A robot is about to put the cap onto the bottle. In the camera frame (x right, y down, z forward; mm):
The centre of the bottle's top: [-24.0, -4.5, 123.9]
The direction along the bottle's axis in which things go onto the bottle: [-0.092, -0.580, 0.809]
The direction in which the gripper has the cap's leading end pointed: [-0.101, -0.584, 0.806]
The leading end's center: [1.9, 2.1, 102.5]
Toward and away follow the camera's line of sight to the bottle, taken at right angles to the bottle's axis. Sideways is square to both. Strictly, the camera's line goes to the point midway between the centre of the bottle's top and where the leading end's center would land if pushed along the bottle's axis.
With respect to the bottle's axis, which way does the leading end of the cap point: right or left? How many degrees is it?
left, 0.5°
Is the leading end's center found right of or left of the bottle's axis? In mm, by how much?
right, 23.5 mm
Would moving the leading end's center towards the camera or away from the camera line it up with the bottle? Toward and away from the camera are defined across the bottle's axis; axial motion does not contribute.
away
